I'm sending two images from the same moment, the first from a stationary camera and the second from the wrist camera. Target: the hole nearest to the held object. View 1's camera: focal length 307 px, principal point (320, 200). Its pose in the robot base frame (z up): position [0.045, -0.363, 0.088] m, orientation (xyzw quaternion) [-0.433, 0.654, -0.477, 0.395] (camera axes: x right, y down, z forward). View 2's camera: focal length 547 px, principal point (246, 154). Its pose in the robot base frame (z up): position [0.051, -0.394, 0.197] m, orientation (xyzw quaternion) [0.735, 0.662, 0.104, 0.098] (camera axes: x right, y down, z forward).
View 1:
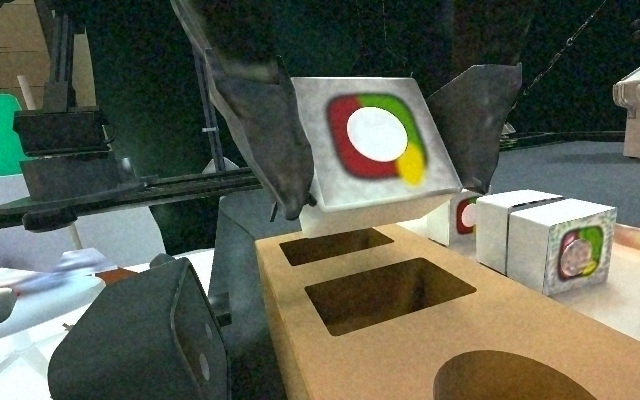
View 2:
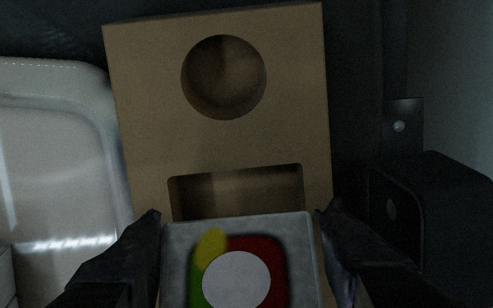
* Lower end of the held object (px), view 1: (381, 216)
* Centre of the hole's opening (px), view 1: (386, 288)
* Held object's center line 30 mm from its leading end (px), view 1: (350, 119)
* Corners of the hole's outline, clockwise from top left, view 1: (303, 287), (421, 256), (480, 290), (332, 338)
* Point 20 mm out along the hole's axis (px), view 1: (381, 218)
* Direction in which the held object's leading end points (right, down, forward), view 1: [0.23, 0.91, -0.34]
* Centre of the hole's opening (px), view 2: (238, 207)
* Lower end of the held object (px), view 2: (239, 236)
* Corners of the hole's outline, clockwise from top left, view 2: (166, 176), (302, 162), (307, 237), (177, 250)
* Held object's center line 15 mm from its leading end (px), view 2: (241, 288)
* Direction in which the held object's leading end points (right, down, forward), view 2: [-0.04, -0.77, 0.64]
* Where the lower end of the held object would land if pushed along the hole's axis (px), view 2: (238, 207)
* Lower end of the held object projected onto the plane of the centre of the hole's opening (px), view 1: (385, 289)
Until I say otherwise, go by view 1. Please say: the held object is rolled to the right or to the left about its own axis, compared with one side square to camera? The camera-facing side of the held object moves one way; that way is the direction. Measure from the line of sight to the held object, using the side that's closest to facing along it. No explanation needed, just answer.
Right
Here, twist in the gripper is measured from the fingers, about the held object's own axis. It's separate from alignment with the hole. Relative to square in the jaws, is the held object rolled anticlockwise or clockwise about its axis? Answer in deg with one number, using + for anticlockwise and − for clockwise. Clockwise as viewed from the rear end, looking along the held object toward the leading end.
3
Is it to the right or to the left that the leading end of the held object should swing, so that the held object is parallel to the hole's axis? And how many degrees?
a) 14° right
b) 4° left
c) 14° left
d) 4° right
c
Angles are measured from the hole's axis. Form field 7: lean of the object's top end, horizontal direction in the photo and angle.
Left, 14°
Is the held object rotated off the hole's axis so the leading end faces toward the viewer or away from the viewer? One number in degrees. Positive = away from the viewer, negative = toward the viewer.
-31
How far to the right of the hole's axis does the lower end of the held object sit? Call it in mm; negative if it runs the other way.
0
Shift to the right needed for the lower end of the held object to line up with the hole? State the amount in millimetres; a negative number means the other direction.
0
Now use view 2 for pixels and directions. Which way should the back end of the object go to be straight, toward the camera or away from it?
Toward the camera, by 34°.
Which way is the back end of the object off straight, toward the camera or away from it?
Away from the camera, by 34°.
